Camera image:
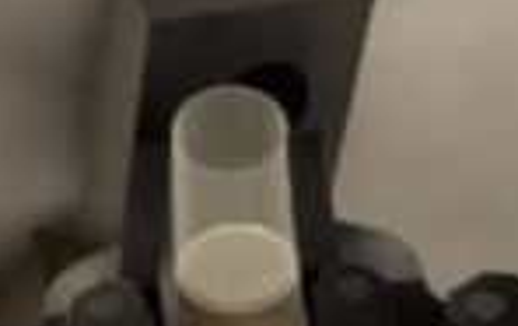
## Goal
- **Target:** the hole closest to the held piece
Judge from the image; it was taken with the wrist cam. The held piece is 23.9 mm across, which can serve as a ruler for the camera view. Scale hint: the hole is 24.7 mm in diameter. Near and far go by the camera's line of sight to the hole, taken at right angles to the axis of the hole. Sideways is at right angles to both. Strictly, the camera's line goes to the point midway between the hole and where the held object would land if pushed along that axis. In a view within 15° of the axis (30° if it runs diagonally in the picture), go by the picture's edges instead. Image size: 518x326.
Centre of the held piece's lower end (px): [230, 130]
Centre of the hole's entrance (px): [258, 110]
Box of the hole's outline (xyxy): [205, 62, 309, 157]
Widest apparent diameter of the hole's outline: 117 px
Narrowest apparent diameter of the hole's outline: 79 px
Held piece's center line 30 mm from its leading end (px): [235, 256]
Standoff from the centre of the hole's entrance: 0.48 cm
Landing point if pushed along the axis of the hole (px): [220, 115]
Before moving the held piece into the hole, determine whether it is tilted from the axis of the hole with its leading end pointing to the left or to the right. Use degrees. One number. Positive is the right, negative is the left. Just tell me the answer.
20
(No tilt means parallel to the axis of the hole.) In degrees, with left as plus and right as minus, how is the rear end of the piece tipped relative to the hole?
+20°
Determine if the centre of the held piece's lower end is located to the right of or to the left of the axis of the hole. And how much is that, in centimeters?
Left, 0.72 cm
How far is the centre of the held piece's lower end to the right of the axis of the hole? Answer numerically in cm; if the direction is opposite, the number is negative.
-0.72
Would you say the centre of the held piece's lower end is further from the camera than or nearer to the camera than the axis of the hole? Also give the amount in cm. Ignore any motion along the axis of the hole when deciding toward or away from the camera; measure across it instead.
Nearer, 0.54 cm
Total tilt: 22°
